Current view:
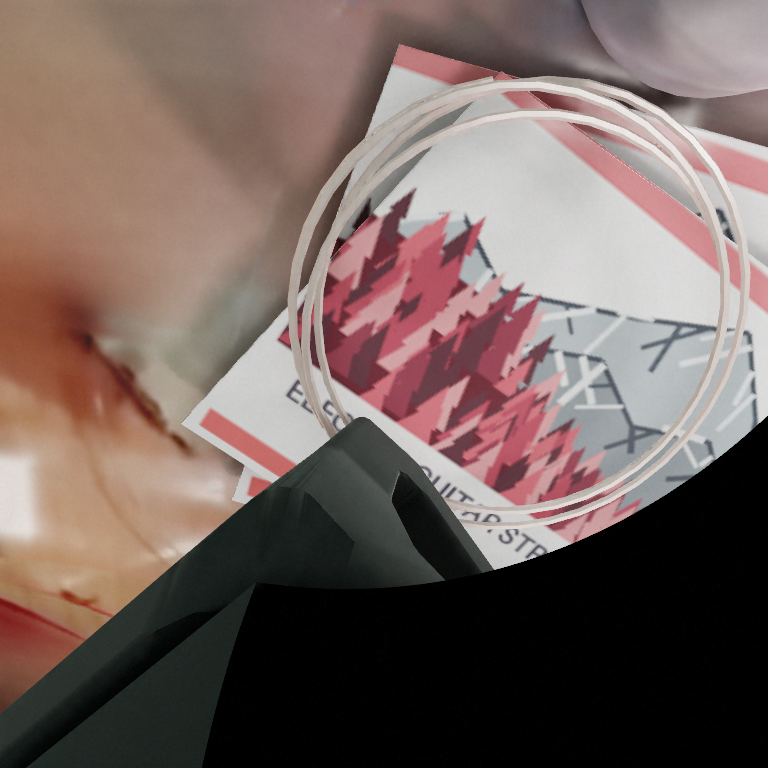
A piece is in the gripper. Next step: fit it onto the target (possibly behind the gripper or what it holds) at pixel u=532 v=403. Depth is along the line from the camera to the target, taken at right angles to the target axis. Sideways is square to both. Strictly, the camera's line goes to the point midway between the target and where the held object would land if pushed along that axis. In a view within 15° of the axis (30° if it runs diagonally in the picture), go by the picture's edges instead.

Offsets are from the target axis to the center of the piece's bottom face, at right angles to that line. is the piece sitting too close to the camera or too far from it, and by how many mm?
too close to the camera, 25 mm
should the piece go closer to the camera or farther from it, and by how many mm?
farther from the camera, 25 mm
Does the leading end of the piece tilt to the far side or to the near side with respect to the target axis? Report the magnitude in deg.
Near side, 1 degree
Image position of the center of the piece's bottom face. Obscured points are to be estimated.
[513, 319]
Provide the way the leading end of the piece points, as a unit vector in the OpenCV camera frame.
[0.03, -0.35, 0.93]
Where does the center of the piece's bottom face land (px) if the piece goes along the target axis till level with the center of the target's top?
[493, 287]
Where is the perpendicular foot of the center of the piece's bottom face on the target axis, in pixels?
[559, 460]
